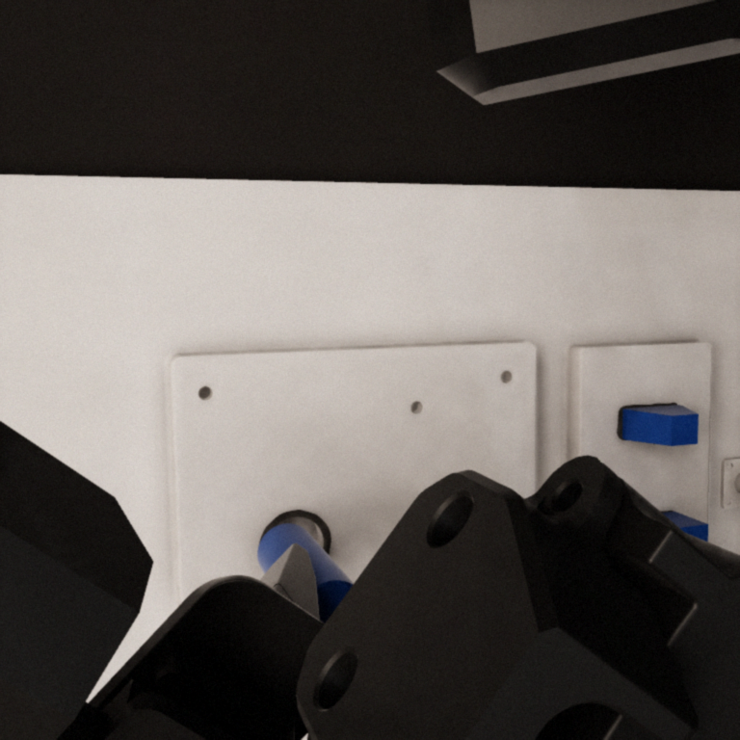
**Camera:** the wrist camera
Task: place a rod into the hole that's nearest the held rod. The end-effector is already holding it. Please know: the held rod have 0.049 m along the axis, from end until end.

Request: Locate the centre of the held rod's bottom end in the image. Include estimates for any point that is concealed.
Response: (285, 551)
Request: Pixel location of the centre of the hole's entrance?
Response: (295, 546)
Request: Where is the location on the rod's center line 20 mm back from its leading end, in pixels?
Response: (302, 574)
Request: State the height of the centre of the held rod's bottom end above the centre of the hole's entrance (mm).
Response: 6.7
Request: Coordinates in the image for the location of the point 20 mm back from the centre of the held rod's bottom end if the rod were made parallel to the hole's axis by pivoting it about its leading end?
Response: (303, 574)
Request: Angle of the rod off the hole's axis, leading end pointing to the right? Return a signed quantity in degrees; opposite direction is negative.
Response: 0.0
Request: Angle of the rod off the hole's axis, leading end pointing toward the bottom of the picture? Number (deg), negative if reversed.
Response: 0.1
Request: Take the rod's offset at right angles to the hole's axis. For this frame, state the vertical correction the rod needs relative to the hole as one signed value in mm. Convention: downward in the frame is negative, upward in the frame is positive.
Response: -0.9 mm
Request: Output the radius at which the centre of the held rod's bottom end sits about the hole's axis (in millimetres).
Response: 4.3
